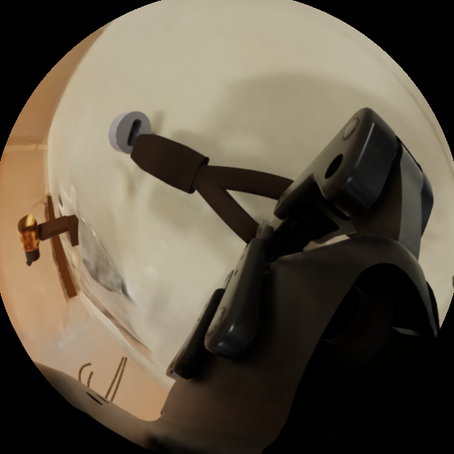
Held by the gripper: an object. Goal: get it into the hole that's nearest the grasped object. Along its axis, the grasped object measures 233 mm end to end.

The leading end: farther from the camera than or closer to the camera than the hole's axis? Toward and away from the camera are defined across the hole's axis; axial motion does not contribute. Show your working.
Leading end at [137, 146], hole at [134, 132]
Gap along the axis ≈ 29.5 mm
Pushed straight in, it lands at [124, 144]
Its miss has a component of 7.9 px closer to the camera
Scale that way ≈ 0.66 px/mm
Offset = 7.9 / 0.66 = 12.0 mm
Answer: closer
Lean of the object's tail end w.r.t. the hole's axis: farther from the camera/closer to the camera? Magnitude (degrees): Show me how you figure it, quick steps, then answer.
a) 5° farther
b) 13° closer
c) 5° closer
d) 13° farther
If it were straight, the object would be seen about 37° from end-on
It's seen about 42° from end-on
Its tail end leans 42 - 37 = 5° farther from the camera, so its leading end points closer to the camera
Answer: a
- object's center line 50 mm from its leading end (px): [171, 160]
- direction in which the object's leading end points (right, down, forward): [-0.87, -0.48, 0.13]
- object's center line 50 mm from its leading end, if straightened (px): [171, 153]
